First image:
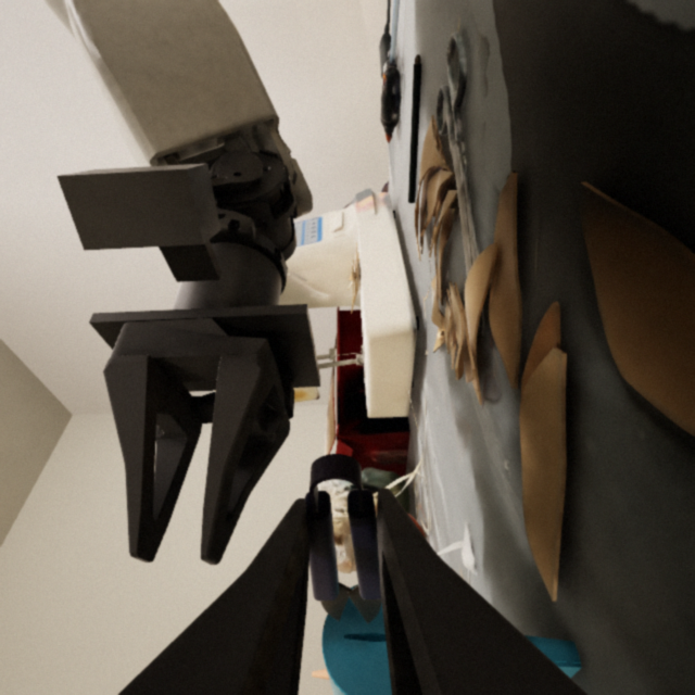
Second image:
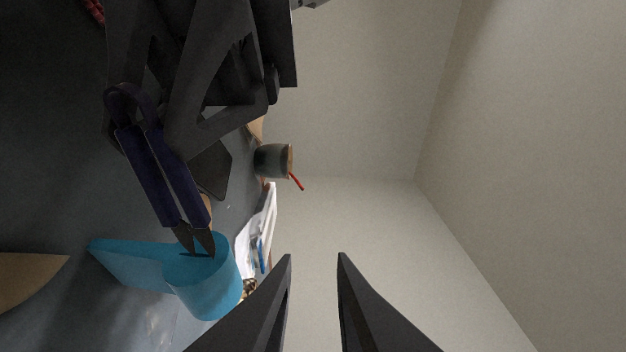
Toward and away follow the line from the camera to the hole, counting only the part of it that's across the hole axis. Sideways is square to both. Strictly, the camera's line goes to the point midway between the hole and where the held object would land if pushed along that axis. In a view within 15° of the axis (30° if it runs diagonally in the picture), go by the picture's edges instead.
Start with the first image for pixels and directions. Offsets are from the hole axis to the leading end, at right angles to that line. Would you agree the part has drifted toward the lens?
No

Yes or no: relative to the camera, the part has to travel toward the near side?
Yes

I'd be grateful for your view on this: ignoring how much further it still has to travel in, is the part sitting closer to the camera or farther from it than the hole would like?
farther

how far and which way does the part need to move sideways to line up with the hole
8 mm right

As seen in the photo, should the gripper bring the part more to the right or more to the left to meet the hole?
It should bring it more to the right.

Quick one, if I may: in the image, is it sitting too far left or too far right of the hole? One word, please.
left
